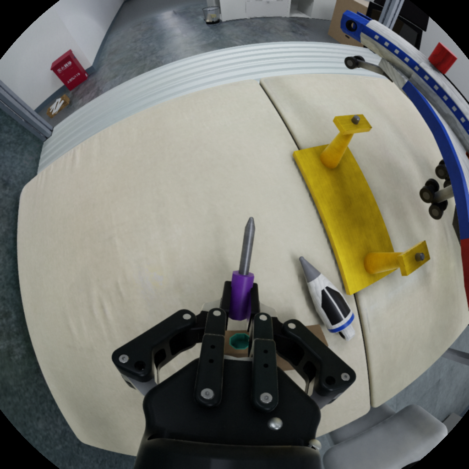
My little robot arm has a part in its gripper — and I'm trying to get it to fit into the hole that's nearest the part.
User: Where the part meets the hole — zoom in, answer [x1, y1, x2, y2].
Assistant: [190, 240, 340, 390]
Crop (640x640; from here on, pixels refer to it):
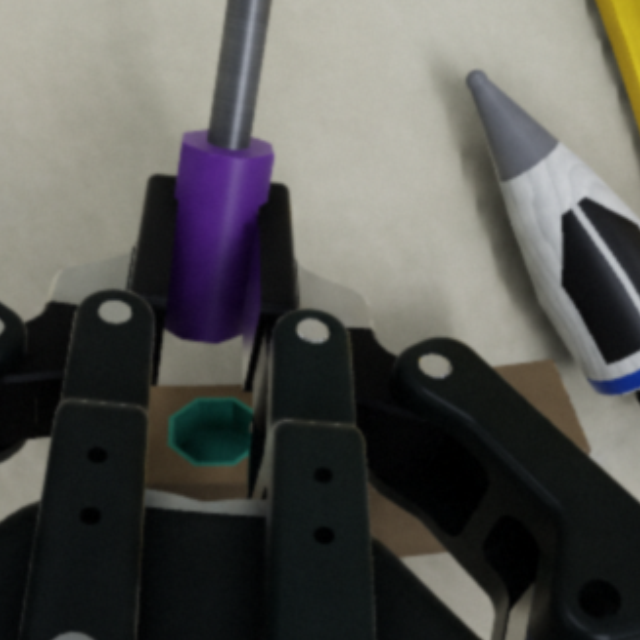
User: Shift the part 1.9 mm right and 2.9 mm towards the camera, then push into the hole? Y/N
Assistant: No. Tilt the part's rear end 11 deg left and 14 deg towards the camera, pivoting on its leading end. Then make that move, and slide it straight in.
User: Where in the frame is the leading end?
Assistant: x=199, y=322
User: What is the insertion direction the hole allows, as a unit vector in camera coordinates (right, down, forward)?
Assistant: [0.05, 0.94, 0.33]
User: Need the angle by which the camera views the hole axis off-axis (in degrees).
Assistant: 41 deg
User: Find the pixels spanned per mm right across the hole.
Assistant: 4.7
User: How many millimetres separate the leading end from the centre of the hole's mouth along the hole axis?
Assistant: 30.4 mm
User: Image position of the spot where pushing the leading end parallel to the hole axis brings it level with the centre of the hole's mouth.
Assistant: x=205, y=421
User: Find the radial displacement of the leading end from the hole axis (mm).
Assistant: 3.5 mm
